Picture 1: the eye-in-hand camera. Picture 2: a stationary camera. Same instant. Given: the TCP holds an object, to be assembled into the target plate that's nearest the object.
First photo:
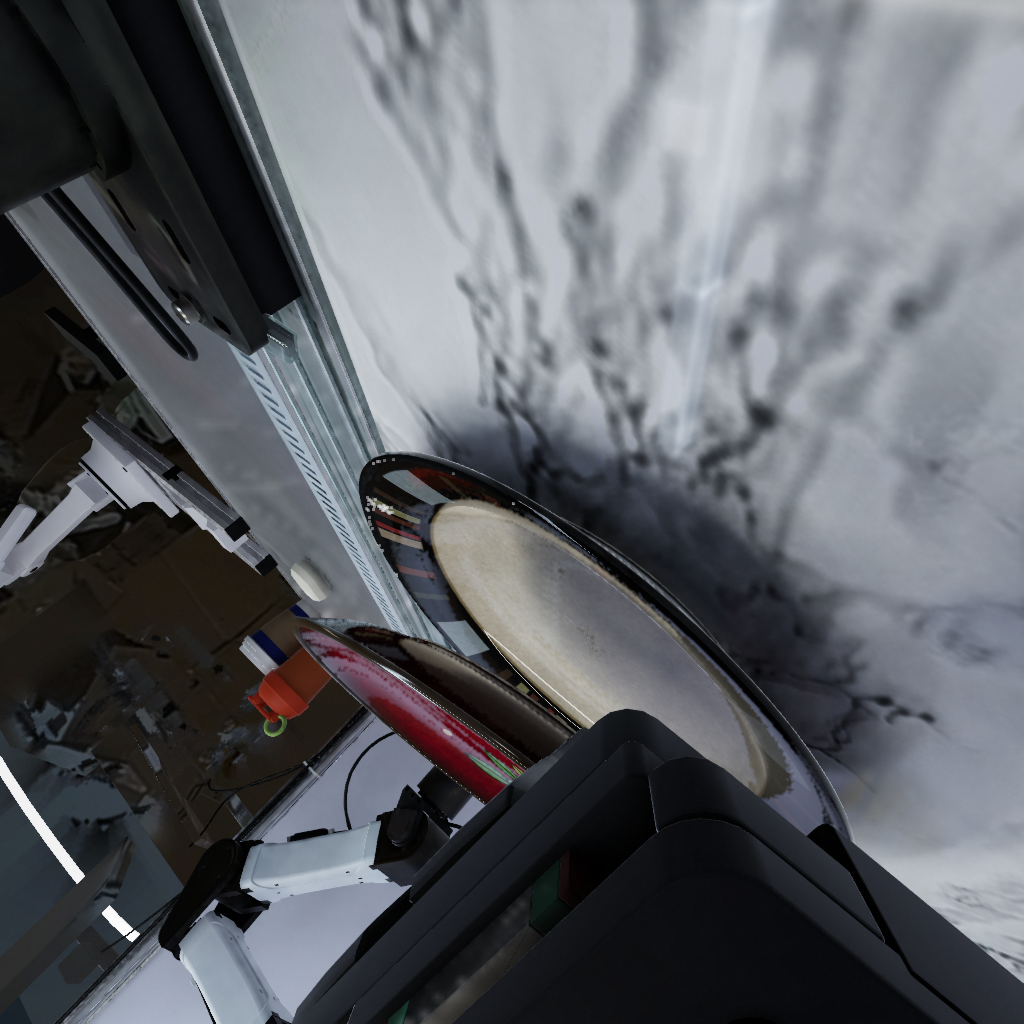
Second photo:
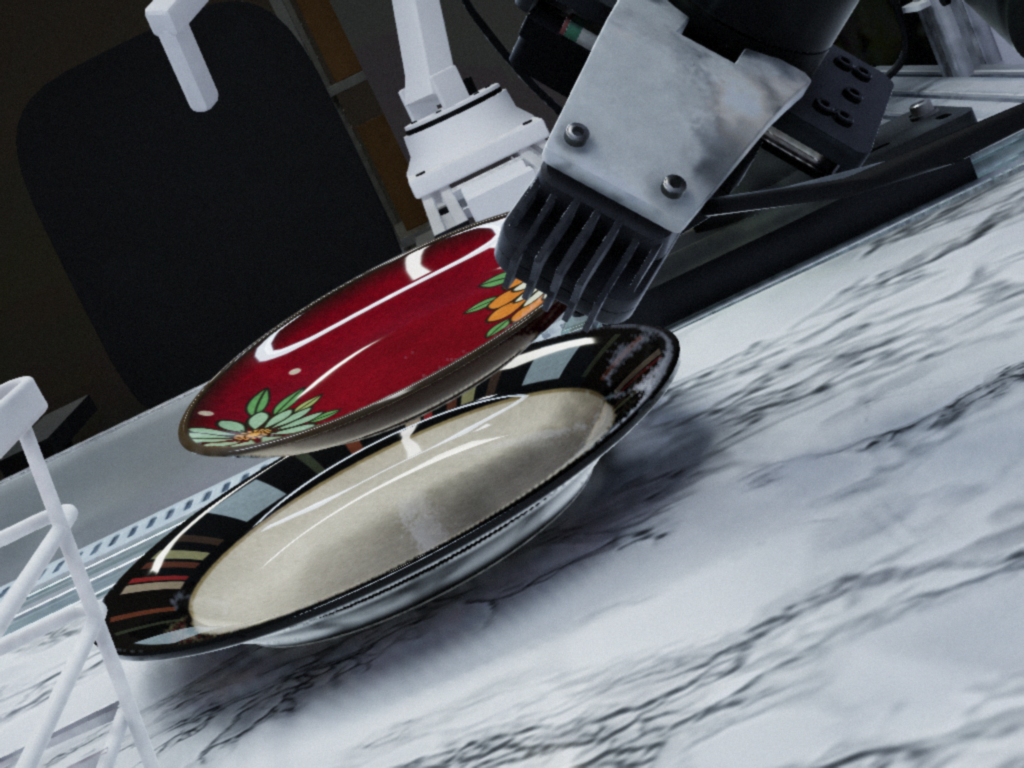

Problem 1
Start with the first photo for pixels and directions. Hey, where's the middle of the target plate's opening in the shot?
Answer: [557, 679]
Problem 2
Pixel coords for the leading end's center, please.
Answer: [521, 730]
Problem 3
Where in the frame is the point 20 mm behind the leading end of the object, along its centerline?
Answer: [486, 783]
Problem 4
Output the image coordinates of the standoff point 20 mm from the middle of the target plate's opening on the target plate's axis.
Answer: [525, 718]
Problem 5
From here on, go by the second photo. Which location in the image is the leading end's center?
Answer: [421, 366]
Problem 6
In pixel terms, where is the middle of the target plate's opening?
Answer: [383, 470]
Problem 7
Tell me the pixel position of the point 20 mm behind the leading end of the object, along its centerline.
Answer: [394, 316]
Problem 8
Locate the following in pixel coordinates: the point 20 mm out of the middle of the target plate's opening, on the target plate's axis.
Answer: [358, 420]
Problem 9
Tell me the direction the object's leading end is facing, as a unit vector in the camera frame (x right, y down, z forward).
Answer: [0.43, 0.84, 0.32]
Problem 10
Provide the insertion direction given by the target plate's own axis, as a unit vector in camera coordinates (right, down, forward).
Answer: [0.42, 0.88, 0.22]
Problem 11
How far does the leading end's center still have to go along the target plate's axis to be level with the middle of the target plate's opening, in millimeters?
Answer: 30 mm
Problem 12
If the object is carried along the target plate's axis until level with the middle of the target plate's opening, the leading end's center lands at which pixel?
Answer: [458, 442]
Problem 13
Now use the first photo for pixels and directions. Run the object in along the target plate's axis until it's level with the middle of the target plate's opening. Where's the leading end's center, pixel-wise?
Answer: [575, 665]
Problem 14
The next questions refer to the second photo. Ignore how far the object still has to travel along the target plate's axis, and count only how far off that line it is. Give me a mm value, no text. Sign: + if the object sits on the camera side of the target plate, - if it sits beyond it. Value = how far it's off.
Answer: 12
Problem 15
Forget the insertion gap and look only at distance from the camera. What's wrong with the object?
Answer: Too close to the camera.
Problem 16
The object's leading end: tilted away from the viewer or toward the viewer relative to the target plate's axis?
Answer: away
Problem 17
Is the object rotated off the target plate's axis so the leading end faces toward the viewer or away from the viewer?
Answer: away
